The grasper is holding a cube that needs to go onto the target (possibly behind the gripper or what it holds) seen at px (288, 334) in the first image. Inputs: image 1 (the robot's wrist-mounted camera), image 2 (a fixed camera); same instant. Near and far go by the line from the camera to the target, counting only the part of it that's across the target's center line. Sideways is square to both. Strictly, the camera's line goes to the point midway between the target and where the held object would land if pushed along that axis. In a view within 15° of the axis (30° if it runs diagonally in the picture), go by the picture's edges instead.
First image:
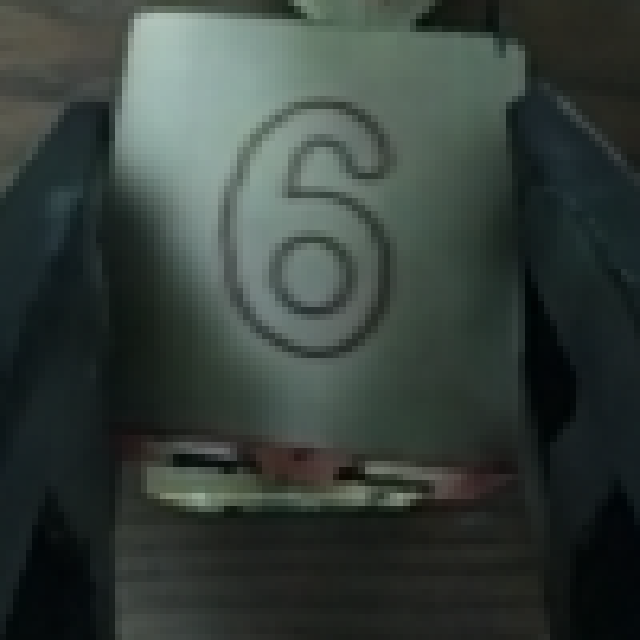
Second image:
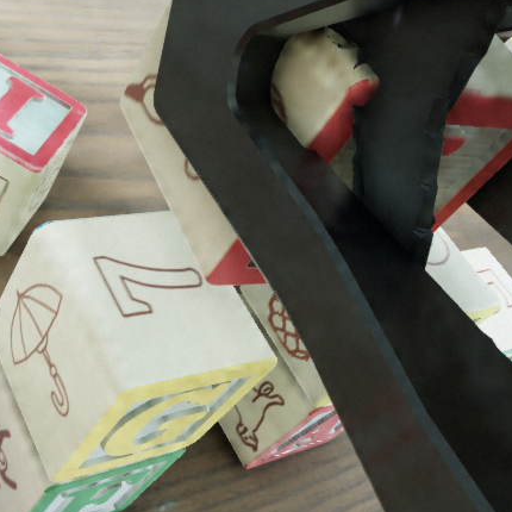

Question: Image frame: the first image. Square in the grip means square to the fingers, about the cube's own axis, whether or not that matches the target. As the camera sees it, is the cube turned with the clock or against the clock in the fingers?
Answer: with
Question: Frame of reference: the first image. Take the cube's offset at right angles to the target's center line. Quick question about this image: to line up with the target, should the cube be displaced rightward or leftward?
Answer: It should be displaced leftward.
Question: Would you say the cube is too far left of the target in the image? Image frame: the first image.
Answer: No
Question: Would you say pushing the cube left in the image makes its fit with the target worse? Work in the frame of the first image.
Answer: No
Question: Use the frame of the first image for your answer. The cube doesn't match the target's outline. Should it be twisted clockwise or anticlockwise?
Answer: anticlockwise
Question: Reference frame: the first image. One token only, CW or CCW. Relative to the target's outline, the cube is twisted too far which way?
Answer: CW
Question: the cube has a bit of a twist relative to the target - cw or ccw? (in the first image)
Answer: cw
